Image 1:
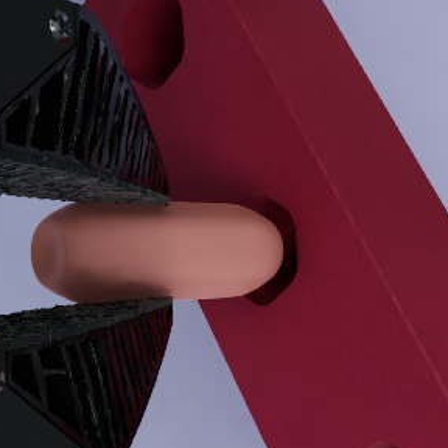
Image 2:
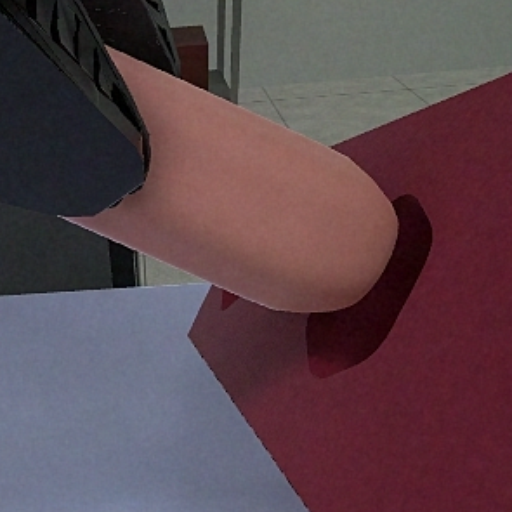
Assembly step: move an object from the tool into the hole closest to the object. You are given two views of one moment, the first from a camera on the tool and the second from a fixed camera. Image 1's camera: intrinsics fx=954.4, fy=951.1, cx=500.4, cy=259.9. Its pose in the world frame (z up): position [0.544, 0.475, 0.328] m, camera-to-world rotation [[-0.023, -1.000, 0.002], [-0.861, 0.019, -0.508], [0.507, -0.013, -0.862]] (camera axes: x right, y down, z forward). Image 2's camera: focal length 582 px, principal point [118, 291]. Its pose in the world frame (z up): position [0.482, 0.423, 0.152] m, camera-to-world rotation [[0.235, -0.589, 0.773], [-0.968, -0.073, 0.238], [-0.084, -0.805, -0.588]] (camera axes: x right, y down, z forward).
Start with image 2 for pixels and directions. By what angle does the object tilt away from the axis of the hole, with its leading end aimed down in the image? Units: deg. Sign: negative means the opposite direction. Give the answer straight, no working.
-1
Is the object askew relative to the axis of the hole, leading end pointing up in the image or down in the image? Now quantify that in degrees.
up, 1 degree
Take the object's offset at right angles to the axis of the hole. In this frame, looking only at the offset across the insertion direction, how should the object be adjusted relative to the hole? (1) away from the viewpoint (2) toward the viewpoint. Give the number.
1
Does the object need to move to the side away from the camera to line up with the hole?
Yes
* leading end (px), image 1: [264, 249]
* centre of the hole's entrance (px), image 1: [258, 249]
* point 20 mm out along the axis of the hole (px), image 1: [188, 249]
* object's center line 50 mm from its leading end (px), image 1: [59, 253]
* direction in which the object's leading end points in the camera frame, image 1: [0.57, -0.02, 0.82]
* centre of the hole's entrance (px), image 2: [359, 287]
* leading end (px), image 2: [366, 260]
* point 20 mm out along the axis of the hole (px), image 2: [221, 221]
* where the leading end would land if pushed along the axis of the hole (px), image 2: [378, 266]
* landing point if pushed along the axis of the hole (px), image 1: [270, 249]
